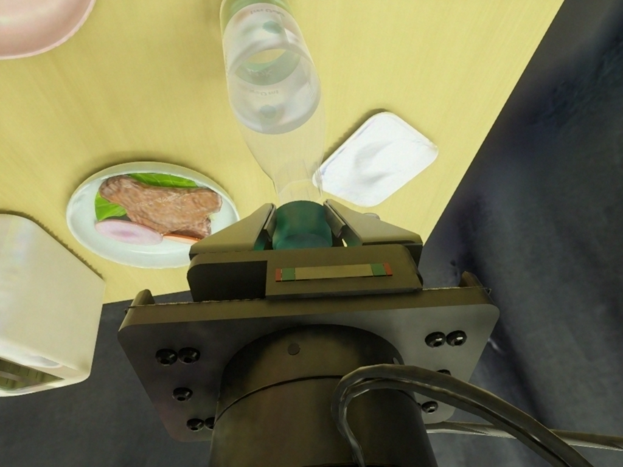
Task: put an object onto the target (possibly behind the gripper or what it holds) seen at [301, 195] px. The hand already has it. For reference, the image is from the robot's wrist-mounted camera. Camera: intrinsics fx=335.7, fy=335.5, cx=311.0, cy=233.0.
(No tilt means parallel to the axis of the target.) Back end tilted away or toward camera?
toward

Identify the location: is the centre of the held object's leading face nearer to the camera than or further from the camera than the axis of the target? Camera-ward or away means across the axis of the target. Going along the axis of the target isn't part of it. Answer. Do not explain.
Further

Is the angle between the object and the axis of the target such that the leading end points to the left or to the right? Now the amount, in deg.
9° right

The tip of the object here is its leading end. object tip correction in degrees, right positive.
-9

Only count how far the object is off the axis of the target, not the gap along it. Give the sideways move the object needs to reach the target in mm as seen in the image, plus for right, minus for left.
+3.2 mm

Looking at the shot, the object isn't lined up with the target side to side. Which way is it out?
Left

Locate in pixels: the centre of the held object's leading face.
(301, 219)

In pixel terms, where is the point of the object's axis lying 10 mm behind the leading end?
(302, 235)

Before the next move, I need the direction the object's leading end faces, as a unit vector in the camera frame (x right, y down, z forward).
[-0.05, -0.81, 0.59]

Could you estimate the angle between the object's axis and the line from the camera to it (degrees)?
52

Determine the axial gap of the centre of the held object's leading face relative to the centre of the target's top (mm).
7.8
